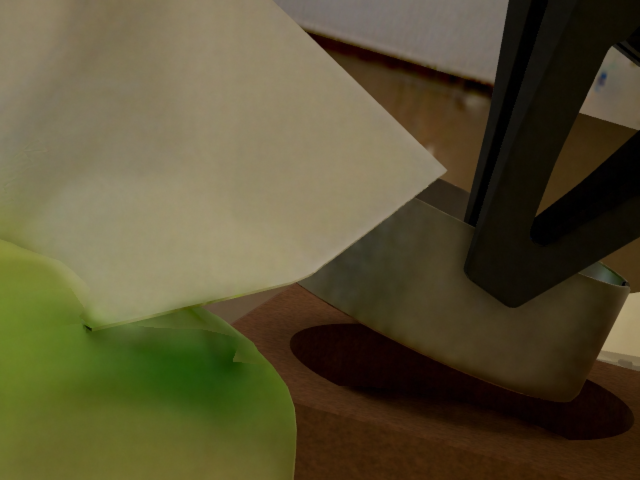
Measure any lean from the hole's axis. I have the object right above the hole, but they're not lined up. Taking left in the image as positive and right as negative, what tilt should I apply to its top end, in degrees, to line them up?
13°
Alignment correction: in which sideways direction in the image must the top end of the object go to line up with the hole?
Left
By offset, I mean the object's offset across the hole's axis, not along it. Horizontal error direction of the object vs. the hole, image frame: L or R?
L
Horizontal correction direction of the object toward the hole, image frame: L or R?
R
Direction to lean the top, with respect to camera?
Toward the camera.
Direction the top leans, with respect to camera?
Away from the camera.
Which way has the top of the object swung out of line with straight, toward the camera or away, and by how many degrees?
Away from the camera, 5°
